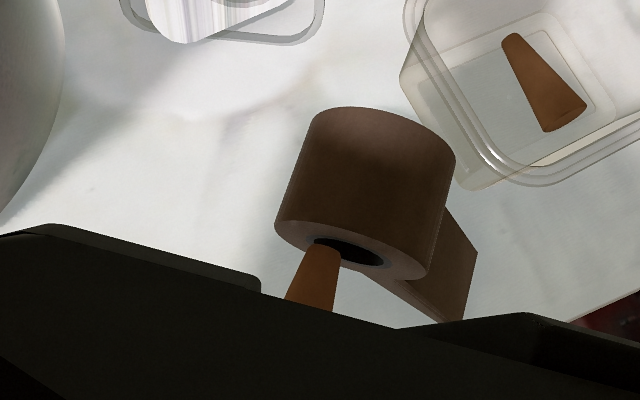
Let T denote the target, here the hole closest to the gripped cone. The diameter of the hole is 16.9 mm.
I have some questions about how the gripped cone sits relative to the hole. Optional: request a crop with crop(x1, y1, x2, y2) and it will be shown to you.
crop(220, 160, 410, 350)
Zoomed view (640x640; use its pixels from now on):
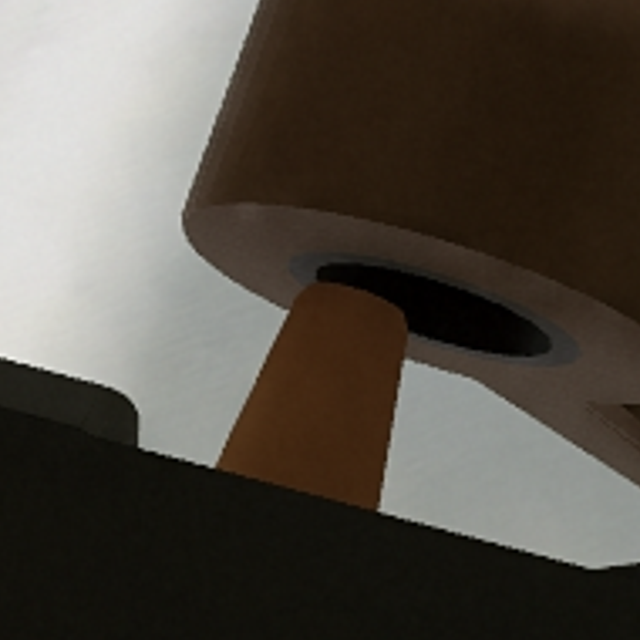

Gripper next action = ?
Shift the gripped cone 5.1 mm to the right and 5.2 mm further from the camera. Then guide it straight in.
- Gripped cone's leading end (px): [357, 297]
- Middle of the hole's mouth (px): [432, 311]
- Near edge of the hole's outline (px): [444, 282]
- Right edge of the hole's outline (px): [552, 350]
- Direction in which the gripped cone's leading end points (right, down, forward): [0.30, -0.89, 0.34]
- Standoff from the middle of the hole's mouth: 1.9 mm
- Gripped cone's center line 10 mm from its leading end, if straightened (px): [309, 443]
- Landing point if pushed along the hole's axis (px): [366, 270]
